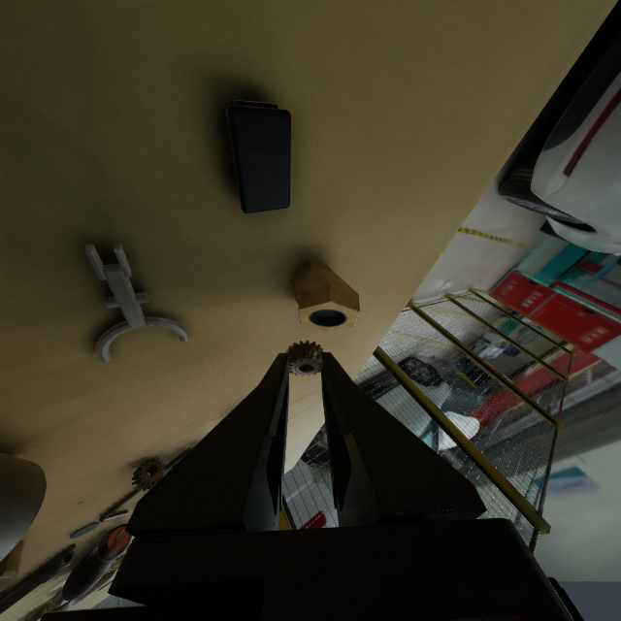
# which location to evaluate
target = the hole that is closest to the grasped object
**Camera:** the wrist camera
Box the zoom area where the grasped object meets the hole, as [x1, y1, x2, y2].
[260, 280, 380, 400]
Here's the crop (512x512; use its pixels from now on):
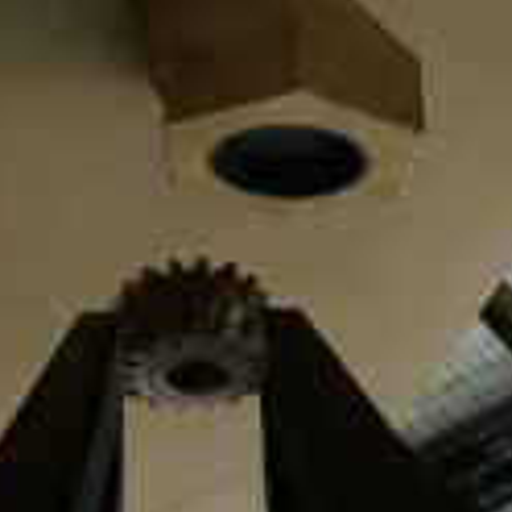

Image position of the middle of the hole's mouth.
(289, 164)

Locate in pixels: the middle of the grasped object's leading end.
(190, 303)

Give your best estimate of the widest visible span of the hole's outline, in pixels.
149 px

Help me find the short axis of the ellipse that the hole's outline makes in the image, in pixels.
68 px

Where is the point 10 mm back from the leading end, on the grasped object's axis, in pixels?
(191, 370)

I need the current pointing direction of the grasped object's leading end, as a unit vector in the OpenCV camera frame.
[-0.04, -0.71, 0.70]

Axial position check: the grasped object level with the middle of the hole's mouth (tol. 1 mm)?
no

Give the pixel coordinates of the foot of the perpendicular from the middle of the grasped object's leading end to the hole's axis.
(286, 306)

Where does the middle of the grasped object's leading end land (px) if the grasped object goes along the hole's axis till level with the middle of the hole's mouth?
(200, 163)

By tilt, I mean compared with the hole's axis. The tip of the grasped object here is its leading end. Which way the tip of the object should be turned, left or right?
It should be turned to the right.

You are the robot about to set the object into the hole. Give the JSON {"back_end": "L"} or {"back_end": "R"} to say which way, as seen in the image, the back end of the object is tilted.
{"back_end": "R"}

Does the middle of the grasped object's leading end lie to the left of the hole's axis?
yes

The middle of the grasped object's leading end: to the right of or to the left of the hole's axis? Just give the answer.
left

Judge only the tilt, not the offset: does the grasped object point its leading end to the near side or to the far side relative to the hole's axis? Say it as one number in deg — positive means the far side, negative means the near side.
16

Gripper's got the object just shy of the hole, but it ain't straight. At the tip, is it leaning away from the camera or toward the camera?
Away
